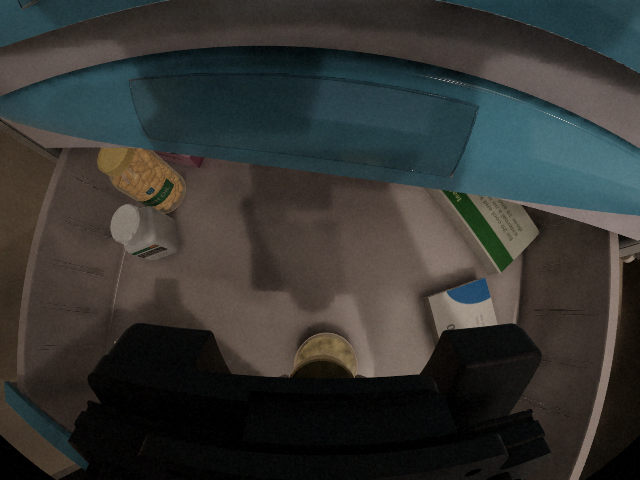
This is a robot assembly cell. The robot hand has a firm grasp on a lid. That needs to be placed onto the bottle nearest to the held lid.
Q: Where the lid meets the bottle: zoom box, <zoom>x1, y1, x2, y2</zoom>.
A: <zoom>260, 310, 390, 440</zoom>
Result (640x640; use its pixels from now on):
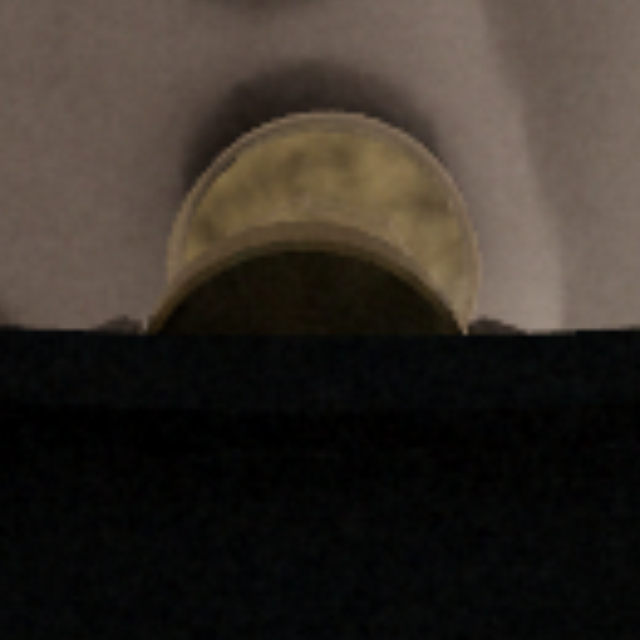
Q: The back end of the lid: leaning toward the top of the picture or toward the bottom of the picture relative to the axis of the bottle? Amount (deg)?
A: Down, 3°
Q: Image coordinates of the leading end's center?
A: (302, 374)
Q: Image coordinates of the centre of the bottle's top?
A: (316, 311)
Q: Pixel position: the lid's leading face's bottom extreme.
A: (302, 519)
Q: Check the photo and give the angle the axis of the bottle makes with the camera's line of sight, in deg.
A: 13°
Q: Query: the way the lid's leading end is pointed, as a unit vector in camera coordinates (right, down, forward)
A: [-0.01, 0.16, 0.99]
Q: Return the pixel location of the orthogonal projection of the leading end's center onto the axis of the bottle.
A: (303, 378)
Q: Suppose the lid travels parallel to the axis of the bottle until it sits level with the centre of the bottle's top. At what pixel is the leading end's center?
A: (315, 307)
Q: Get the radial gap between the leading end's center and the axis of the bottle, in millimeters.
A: 0 mm
